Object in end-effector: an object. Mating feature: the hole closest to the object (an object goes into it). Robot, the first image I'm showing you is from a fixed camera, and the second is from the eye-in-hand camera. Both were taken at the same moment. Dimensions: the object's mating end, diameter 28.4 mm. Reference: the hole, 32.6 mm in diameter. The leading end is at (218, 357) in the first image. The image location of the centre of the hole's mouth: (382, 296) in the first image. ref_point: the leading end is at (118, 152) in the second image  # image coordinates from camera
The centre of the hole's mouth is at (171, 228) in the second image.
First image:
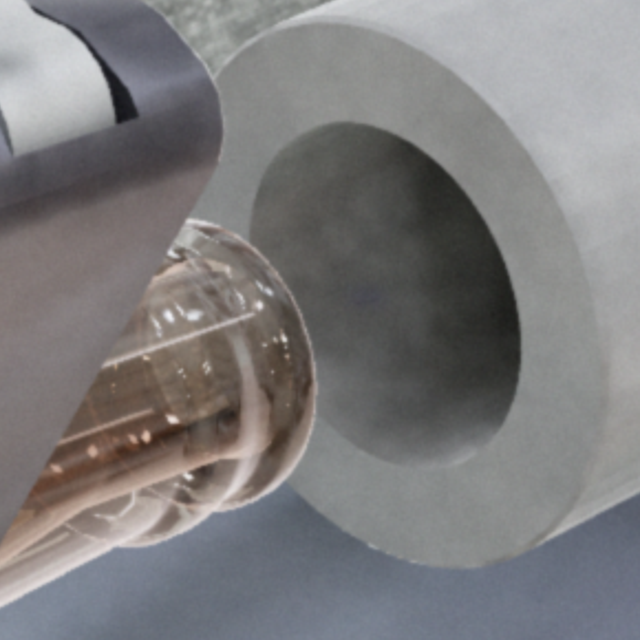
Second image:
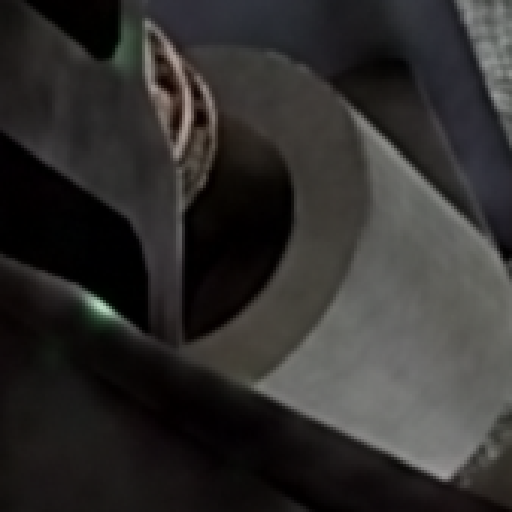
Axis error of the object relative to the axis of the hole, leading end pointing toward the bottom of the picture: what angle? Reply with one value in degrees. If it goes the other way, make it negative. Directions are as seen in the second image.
-1
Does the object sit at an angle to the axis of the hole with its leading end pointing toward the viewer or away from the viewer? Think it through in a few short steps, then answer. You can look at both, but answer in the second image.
If it were straight, the object would be seen about 39° from end-on
It's seen about 33° from end-on
Its rear end leans 39 - 33 = 6° toward the viewer, so its leading end points away from the viewer
Final answer: away
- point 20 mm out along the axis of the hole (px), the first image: (228, 369)
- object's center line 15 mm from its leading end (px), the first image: (99, 397)
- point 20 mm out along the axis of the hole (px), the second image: (91, 167)
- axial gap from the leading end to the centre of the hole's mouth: 17.8 mm
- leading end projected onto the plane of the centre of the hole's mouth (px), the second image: (188, 207)
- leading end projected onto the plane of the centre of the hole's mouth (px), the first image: (355, 293)
